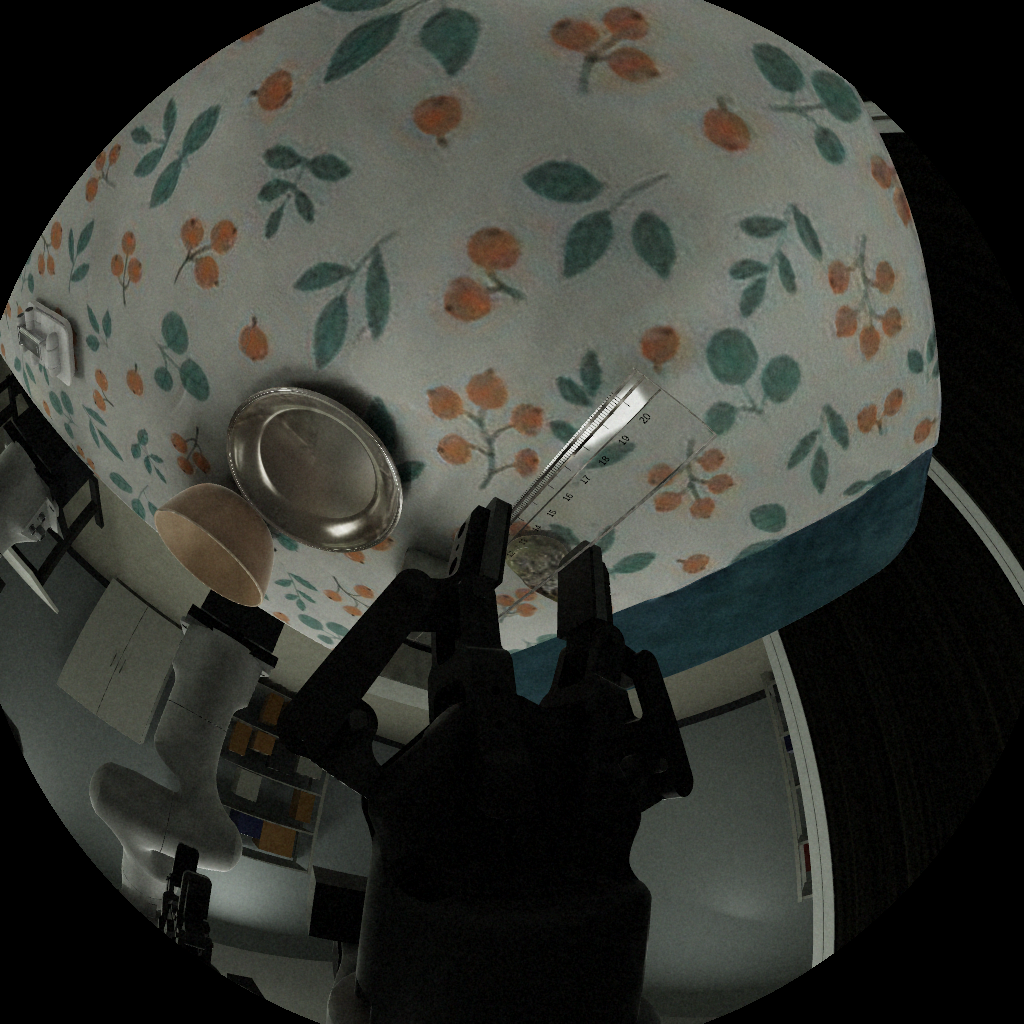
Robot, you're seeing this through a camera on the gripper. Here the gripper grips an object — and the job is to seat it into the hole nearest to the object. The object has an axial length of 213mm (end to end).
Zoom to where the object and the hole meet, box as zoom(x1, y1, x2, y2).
zoom(370, 600, 480, 710)
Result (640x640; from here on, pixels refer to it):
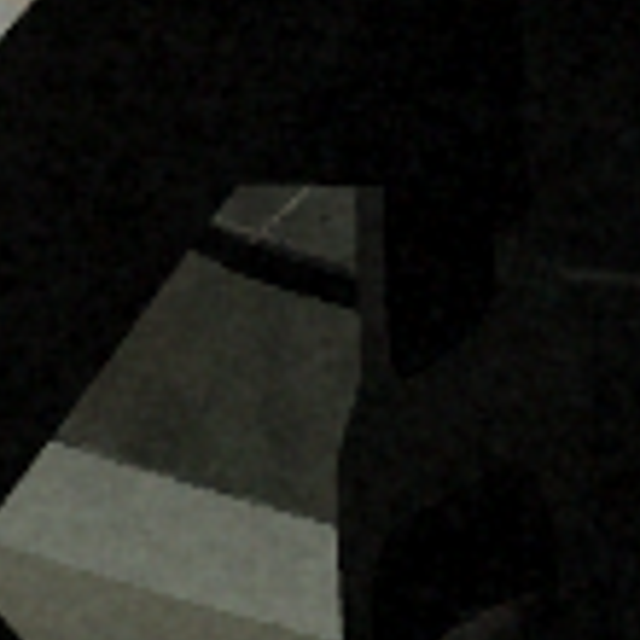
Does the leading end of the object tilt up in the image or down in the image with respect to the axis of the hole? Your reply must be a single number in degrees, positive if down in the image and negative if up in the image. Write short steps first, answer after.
Leading end at [325, 263]
10 mm back along its center line: [353, 238]
If it were straight, that would be at [349, 231]
The difference has a component of 5.9 px down in the image
At about 7.84 px/mm, that's 5.9 / 7.84 = 0.8 mm
Its rear end leans asin(0.8 / 10) = 5° that way, so its leading end points up in the image
Final answer: -5
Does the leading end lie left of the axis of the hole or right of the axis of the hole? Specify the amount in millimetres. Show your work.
Leading end at [325, 263], hole at [317, 279]
Gap along the axis ≈ 4.2 mm
Pushed straight in, it lands at [315, 277]
Its miss has a component of 2.6 px left
Scale that way ≈ 8.33 px/mm
Offset = 2.6 / 8.33 = 0.3 mm
Final answer: Left, 0.3 mm
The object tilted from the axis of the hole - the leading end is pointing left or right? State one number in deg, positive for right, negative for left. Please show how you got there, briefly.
Leading end at [325, 263]
10 mm back along its center line: [353, 238]
If it were straight, that would be at [349, 231]
The difference has a component of 5.0 px right
At about 8.7 px/mm, that's 5.0 / 8.7 = 0.6 mm
Its rear end leans asin(0.6 / 10) = 3° that way, so its leading end points left
Final answer: -3
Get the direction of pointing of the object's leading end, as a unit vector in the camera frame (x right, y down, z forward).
[-0.50, 0.57, 0.65]
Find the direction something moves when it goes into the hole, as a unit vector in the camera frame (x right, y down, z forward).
[-0.45, 0.65, 0.61]
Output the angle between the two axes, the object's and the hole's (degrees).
5°
